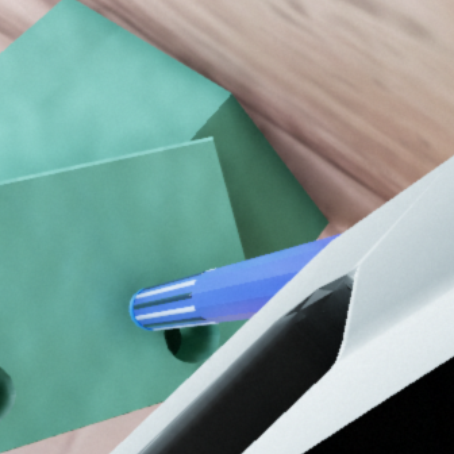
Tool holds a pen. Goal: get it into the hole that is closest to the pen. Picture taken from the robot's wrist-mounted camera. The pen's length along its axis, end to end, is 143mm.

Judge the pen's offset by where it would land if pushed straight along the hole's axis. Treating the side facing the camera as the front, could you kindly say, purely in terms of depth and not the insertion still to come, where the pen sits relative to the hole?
In front of it
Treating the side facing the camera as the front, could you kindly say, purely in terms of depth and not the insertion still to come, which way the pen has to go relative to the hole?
Toward the back
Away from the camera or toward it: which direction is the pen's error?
Toward the camera.
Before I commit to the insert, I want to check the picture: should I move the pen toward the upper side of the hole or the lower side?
Move it toward the lower side in the picture.
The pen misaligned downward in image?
No
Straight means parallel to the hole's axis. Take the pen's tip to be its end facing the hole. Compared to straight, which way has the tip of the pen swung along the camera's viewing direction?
Away from the camera
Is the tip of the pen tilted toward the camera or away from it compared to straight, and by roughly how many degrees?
Away from the camera, 3°
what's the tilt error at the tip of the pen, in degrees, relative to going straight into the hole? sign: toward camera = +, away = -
-3°
